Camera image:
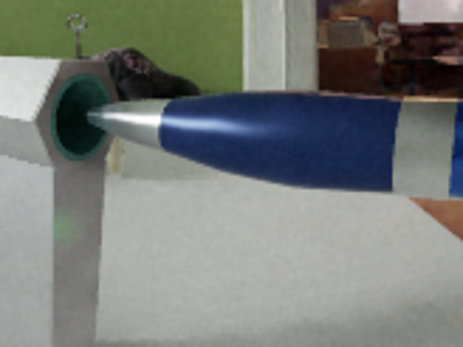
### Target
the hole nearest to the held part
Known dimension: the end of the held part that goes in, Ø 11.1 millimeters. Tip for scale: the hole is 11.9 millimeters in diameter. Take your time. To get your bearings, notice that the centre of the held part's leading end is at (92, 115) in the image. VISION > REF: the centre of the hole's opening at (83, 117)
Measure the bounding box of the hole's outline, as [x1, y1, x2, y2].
[55, 79, 107, 155]
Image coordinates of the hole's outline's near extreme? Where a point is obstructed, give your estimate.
(56, 113)
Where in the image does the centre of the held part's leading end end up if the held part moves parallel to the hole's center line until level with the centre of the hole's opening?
(79, 114)
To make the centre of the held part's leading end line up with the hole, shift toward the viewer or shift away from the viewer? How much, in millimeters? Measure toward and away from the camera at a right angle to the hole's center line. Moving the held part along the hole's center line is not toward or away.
0.8 mm away
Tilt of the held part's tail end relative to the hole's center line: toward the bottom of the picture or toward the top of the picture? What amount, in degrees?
0 deg
